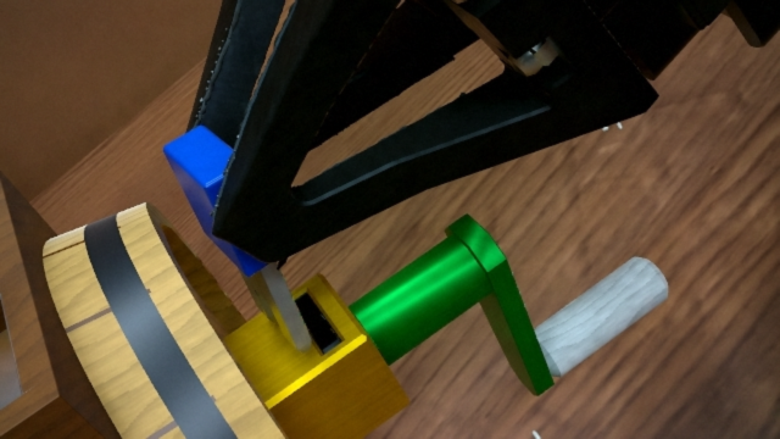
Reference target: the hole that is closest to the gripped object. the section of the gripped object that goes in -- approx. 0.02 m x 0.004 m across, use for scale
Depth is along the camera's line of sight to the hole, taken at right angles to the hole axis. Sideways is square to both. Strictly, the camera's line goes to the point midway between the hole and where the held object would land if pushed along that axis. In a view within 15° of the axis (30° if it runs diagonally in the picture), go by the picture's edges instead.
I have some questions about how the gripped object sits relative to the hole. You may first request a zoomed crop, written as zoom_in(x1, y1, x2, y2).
zoom_in(0, 39, 400, 439)
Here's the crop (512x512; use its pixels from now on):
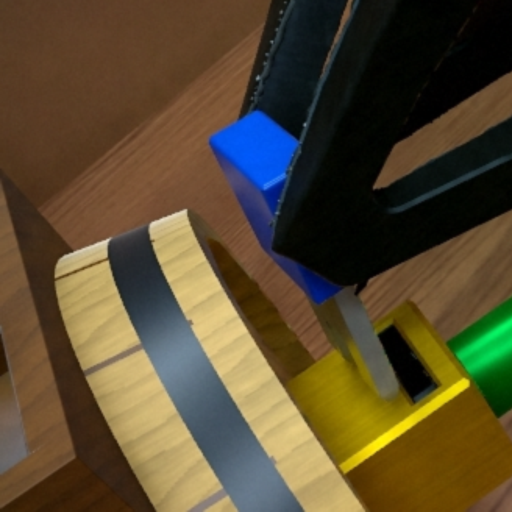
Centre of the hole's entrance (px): (401, 359)
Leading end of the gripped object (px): (369, 374)
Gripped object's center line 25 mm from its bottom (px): (319, 271)
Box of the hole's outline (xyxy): [367, 319, 438, 403]
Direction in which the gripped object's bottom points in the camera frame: [0.25, 0.75, 0.61]
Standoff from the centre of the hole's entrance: 1.5 mm
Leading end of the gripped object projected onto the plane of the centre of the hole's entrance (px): (372, 379)
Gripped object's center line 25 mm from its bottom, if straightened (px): (302, 281)
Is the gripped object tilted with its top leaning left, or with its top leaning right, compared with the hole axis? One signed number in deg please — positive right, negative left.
8
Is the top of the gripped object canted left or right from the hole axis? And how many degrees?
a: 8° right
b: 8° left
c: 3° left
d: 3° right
a
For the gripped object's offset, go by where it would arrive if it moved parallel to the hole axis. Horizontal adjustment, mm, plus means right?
6.2 mm
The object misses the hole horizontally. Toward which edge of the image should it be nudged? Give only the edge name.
right
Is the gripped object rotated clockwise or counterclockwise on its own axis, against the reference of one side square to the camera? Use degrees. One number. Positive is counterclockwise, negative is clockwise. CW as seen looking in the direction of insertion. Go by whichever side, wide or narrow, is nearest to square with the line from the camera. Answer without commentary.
12
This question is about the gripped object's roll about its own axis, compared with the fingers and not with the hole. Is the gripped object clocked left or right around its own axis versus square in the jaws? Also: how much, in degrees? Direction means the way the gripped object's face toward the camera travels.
10° right
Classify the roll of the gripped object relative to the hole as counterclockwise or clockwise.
Counterclockwise
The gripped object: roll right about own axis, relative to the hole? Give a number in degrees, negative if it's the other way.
7
